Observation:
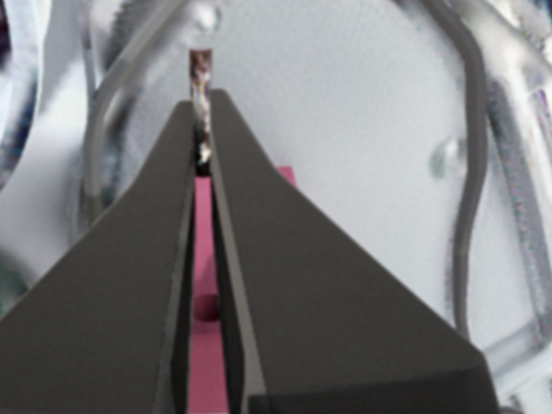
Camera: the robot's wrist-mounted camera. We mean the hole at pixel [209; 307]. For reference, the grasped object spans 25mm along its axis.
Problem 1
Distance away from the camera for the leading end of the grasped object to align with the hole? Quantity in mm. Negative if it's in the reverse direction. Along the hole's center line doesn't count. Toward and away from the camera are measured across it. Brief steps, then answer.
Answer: Leading end at (202, 173), hole at (209, 307)
Gap along the axis ≈ 28.6 mm
Pushed straight in, it lands at (208, 283)
Its miss has a component of 24.5 px further from the camera
Scale that way ≈ 3.06 px/mm
Offset = 24.5 / 3.06 = 8.0 mm
Answer: -8.0
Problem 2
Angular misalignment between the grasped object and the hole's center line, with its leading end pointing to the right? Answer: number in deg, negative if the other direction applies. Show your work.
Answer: Leading end at (202, 173)
20 mm back along its center line: (198, 75)
If it were straight, that would be at (198, 78)
The difference has a component of 0.1 px to the right
At about 5.46 px/mm, that's 0.1 / 5.46 = 0.0 mm
Its rear end leans asin(0.0 / 20) = 0° that way
Answer: 0
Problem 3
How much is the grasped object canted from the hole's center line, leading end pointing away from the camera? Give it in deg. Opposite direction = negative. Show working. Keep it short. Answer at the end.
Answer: Leading end at (202, 173)
20 mm back along its center line: (198, 75)
If it were straight, that would be at (198, 78)
The difference has a component of 4.2 px further from the camera
At about 1.99 px/mm, that's 4.2 / 1.99 = 2.1 mm
Its rear end leans asin(2.1 / 20) = 6° that way, so its leading end points nearer to the camera
Answer: -6
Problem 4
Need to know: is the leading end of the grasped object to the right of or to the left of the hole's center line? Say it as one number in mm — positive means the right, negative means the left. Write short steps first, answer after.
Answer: Leading end at (202, 173), hole at (209, 307)
Gap along the axis ≈ 28.6 mm
Pushed straight in, it lands at (208, 283)
Its miss has a component of 0.1 px to the left
Scale that way ≈ 4.73 px/mm
Offset = 0.1 / 4.73 = 0.0 mm
Answer: 0.0
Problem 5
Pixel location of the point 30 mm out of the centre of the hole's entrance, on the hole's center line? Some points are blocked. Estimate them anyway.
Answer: (203, 188)
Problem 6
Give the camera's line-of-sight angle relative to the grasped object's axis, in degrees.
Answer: 65 deg
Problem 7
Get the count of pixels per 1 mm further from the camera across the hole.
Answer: 3.2
